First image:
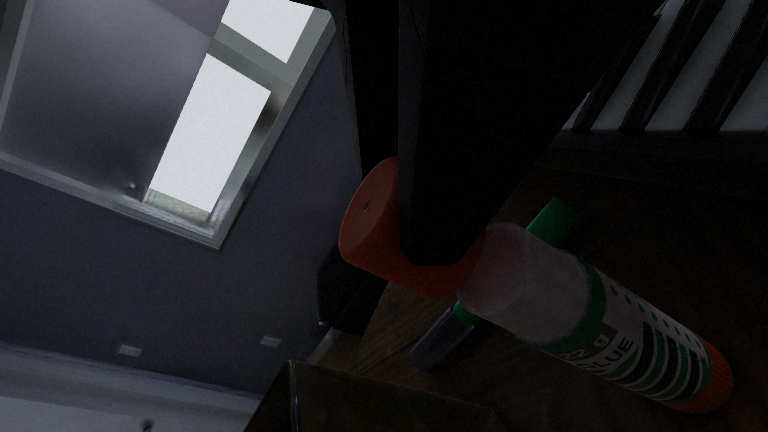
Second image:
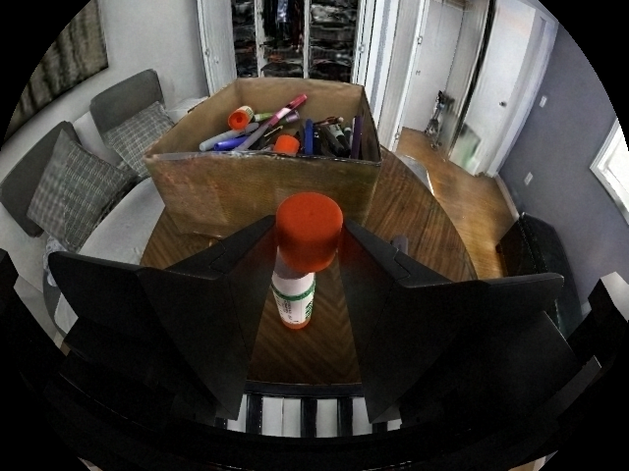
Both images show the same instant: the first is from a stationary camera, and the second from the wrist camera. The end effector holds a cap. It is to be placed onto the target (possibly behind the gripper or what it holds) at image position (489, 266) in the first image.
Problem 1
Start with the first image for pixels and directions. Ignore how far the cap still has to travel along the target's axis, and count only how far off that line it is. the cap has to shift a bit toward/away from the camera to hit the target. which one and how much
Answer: toward, 7 mm
